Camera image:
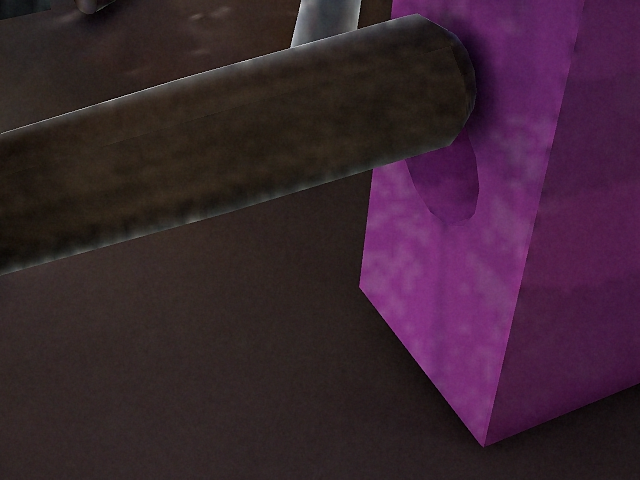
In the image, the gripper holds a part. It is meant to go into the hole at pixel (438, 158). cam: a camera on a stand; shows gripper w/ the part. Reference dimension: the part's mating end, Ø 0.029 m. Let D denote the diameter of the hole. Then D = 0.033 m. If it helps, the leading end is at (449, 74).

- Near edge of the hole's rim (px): (473, 149)
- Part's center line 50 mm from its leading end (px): (239, 135)
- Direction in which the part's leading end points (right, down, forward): [0.87, -0.29, 0.40]
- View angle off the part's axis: 60 deg
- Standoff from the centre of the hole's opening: 3.7 mm
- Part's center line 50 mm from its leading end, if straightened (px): (237, 134)
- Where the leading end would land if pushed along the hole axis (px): (464, 70)
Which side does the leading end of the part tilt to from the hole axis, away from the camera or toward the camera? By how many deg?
Away, 1 deg
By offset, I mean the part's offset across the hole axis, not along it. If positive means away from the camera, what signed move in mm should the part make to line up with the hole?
+22.1 mm
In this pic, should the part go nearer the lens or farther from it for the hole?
Farther
